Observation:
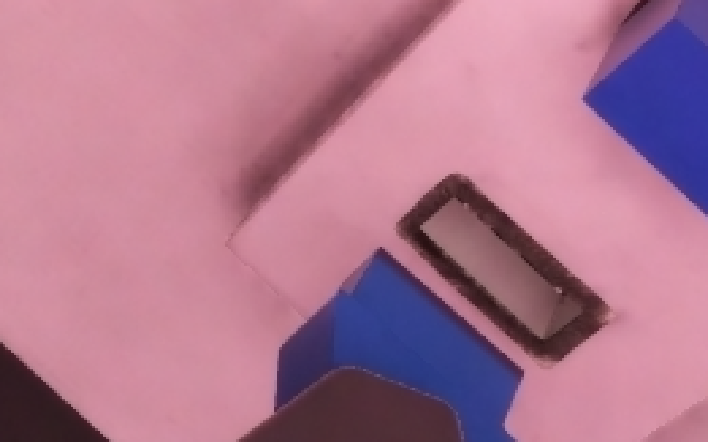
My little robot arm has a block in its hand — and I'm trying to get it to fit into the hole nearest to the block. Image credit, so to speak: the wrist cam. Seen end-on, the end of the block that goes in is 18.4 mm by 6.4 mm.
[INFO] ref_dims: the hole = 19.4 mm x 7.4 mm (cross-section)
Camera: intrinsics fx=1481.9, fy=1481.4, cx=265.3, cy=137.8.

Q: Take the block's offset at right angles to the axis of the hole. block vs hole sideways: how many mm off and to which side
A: 3.3 mm, left

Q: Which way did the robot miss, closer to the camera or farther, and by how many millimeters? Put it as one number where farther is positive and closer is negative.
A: -6.6 mm

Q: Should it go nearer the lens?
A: No
